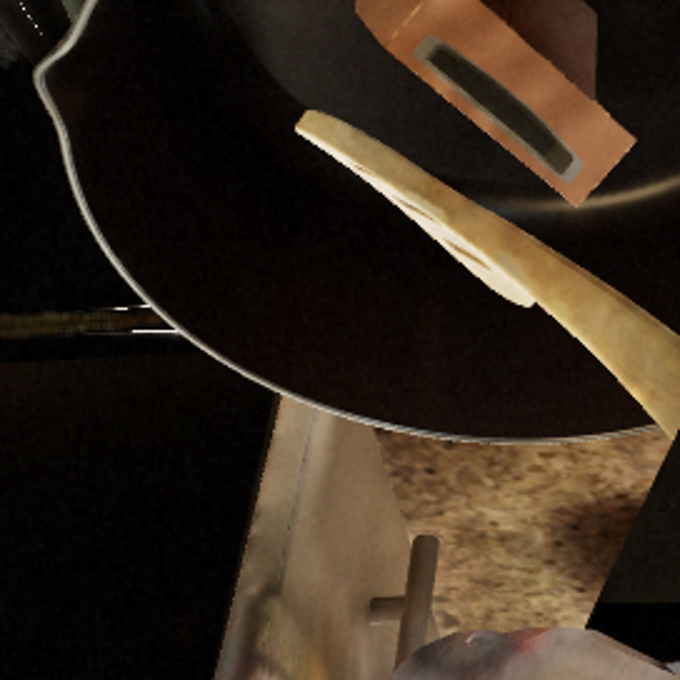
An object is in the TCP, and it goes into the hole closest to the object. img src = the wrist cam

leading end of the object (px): [386, 182]
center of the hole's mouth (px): [504, 109]
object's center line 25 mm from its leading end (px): [403, 195]
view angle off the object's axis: 11°
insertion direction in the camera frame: [-0.35, -0.41, 0.84]
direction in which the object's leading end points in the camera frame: [-0.29, -0.16, 0.94]
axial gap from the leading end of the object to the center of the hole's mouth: 1.6 mm
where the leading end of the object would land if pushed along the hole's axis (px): [385, 180]
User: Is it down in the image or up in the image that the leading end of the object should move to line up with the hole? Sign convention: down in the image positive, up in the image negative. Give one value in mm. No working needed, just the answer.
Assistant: -14.0
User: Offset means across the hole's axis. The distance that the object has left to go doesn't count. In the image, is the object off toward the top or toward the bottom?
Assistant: Bottom
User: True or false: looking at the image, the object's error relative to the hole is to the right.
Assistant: False
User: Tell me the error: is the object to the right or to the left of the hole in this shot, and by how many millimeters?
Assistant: To the left, 29.9 millimeters
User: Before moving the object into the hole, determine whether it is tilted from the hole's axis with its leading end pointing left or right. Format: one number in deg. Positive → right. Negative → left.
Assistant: 3
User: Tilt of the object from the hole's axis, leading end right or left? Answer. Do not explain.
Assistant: right
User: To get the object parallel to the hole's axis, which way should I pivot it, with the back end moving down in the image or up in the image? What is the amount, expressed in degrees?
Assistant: 15° down
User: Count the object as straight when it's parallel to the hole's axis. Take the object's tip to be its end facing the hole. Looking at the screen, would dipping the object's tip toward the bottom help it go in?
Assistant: No
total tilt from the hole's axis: 16°
